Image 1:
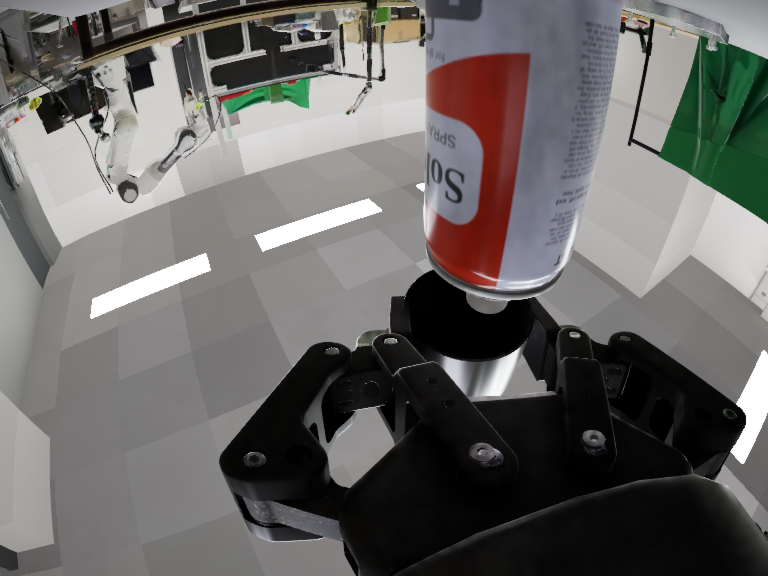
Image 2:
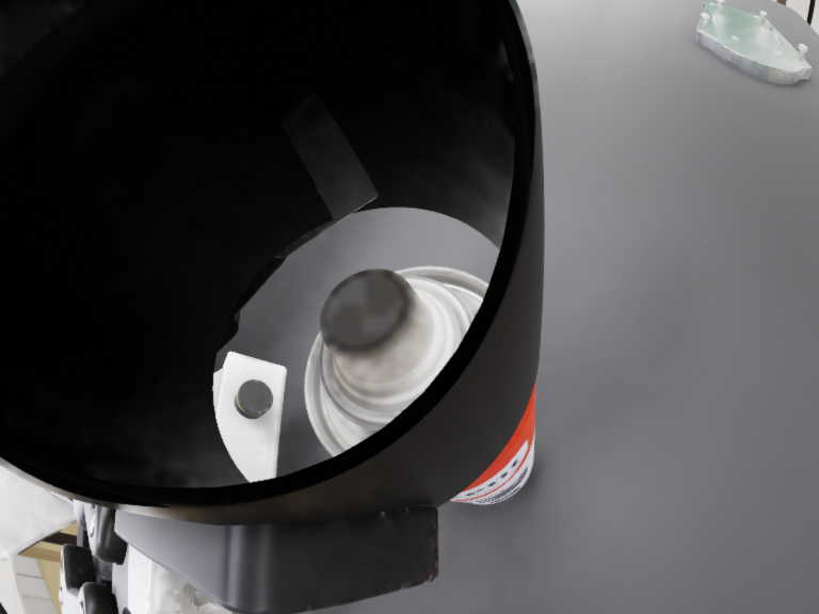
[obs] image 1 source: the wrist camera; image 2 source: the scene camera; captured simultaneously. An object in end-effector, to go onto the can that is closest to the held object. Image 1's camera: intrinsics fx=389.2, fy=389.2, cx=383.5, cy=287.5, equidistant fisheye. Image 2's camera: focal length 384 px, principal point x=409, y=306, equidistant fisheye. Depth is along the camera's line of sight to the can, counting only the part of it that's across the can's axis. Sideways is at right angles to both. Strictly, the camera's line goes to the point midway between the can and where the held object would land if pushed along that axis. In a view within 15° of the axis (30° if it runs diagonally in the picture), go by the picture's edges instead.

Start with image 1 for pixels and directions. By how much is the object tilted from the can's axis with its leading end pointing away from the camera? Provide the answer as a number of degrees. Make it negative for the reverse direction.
-2
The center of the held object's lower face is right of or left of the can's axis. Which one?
Left
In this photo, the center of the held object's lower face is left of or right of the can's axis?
Left
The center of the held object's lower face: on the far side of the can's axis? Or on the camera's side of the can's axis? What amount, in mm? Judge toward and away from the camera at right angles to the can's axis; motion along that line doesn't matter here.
Camera's side, 2.5 mm
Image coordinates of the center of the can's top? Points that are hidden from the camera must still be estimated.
x=486, y=300
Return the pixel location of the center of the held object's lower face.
x=469, y=306
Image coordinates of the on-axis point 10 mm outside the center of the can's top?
x=483, y=317
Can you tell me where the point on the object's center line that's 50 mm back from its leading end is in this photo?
x=455, y=376
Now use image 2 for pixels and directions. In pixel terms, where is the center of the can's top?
x=363, y=308
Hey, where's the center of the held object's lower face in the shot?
x=349, y=339
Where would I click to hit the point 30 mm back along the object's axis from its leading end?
x=220, y=189
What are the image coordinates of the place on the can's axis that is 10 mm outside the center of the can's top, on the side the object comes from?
x=335, y=272
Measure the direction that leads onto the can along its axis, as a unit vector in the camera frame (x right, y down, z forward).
[0.30, 0.50, 0.82]
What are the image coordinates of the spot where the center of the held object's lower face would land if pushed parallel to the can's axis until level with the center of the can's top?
x=358, y=347
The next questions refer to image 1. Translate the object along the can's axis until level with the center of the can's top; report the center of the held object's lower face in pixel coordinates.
x=470, y=301
